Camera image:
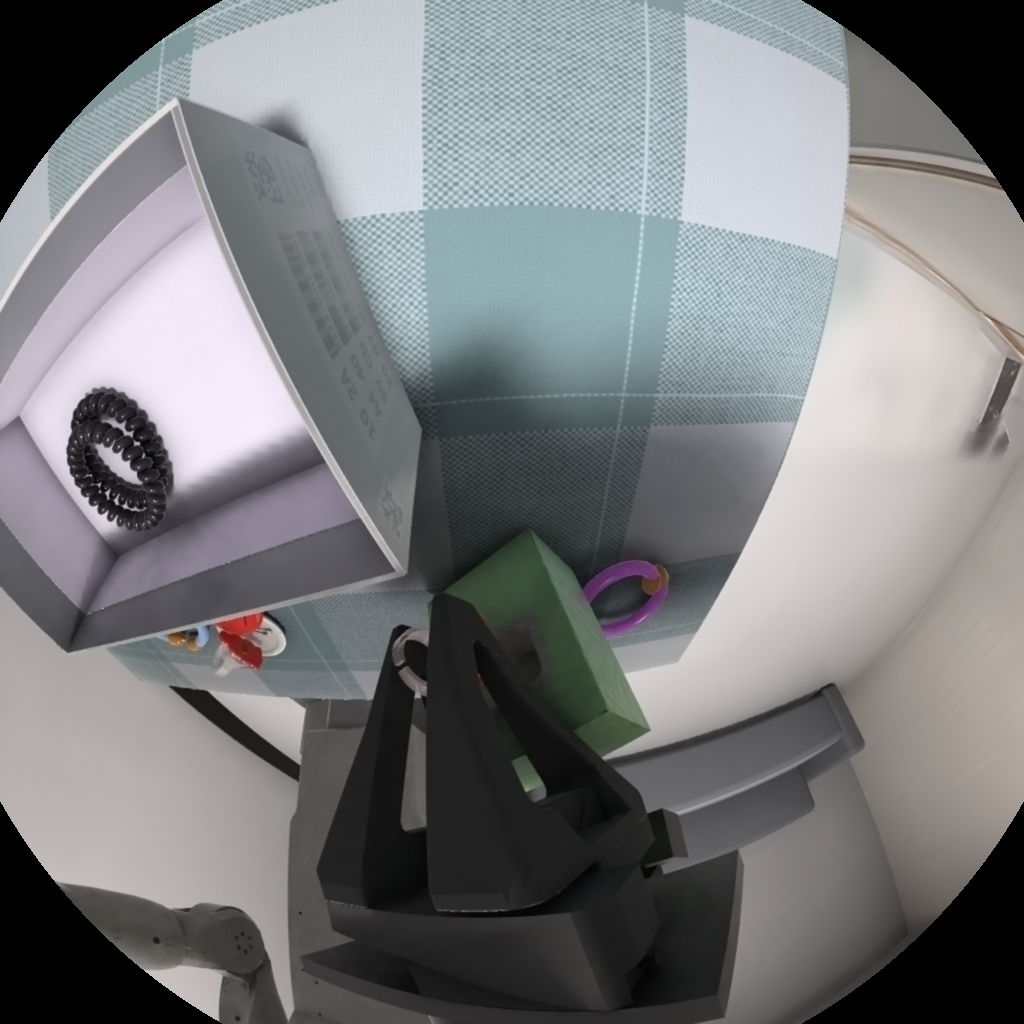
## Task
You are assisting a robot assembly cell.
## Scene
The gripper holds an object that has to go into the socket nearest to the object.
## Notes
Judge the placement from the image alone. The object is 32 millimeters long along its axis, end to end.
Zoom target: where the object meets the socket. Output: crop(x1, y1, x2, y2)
crop(330, 520, 570, 760)
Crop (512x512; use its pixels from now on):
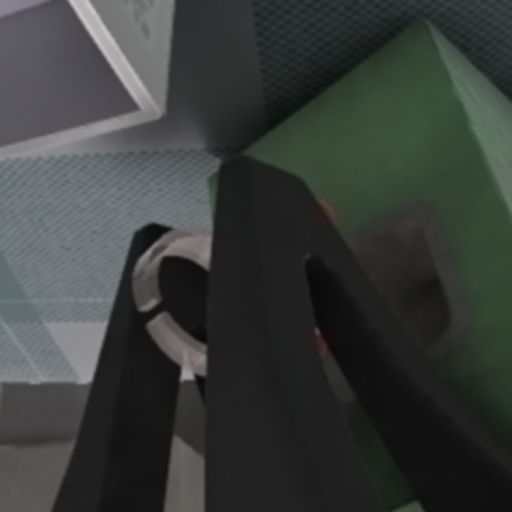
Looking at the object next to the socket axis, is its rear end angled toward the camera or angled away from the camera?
toward
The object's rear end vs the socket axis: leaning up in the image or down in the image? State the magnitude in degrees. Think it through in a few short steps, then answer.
Leading end at (311, 277)
30 mm back along its center line: (161, 309)
If it were straight, that would be at (162, 190)
The difference has a component of 100.2 px down in the image
At about 7.72 px/mm, that's 100.2 / 7.72 = 13.0 mm
Its rear end leans asin(13.0 / 30) = 26° that way, so its leading end points up in the image
Answer: down, 26 degrees
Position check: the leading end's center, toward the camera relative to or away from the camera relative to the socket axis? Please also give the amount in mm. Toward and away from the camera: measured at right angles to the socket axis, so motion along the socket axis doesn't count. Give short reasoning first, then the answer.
Leading end at (311, 277), socket at (371, 308)
Gap along the axis ≈ 12.6 mm
Pushed straight in, it lands at (363, 305)
Its miss has a component of 8.3 px away from the camera
Scale that way ≈ 4.56 px/mm
Offset = 8.3 / 4.56 = 1.8 mm
Answer: away, 1.8 mm
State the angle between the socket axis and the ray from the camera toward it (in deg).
43 degrees
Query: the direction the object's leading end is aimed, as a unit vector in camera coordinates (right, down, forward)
[0.55, 0.13, 0.83]
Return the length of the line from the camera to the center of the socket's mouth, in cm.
14.0 cm
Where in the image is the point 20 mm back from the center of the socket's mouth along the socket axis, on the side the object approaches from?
(286, 261)
